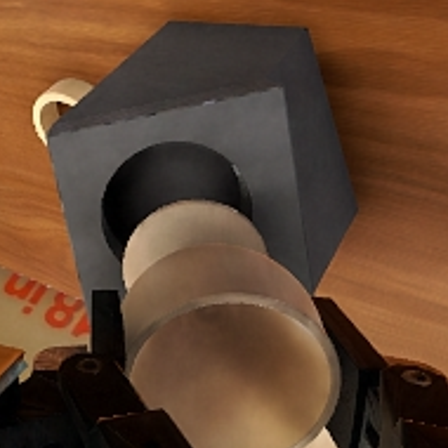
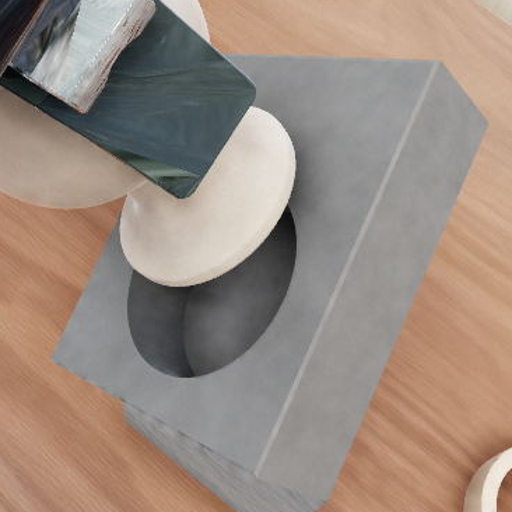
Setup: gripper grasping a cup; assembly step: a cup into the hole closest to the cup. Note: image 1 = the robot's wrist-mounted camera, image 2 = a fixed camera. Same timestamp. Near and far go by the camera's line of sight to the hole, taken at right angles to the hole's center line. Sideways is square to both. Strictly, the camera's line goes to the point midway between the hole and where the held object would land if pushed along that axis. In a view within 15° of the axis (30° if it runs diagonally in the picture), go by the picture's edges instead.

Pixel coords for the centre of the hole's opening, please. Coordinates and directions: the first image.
(175, 215)

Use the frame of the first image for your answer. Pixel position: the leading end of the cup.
(193, 263)

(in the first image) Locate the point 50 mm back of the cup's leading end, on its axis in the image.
(222, 367)

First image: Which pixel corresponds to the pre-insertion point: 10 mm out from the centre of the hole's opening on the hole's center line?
(179, 225)

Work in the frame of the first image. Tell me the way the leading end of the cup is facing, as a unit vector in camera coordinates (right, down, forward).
[0.05, -0.36, 0.93]

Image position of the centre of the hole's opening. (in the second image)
(205, 272)

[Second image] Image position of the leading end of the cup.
(210, 200)

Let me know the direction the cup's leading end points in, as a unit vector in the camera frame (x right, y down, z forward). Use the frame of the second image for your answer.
[0.56, 0.47, 0.68]

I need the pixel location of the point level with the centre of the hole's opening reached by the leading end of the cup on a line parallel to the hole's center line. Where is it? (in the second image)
(226, 210)

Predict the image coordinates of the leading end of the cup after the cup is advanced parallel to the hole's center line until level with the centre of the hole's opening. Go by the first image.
(191, 256)

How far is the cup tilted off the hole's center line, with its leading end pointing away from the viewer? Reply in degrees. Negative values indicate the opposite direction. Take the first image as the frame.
-7

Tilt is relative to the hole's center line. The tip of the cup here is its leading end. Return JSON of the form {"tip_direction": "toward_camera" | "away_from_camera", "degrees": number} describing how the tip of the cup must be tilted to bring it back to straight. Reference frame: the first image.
{"tip_direction": "away_from_camera", "degrees": 7}

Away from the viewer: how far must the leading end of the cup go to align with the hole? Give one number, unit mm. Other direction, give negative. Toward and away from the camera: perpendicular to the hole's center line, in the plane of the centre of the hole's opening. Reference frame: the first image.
-14

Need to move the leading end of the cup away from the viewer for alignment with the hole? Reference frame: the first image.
No

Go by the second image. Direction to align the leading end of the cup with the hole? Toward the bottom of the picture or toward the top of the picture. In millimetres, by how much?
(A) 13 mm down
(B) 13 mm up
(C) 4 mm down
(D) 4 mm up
A

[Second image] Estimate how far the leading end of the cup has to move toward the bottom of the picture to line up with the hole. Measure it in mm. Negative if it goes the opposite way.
13
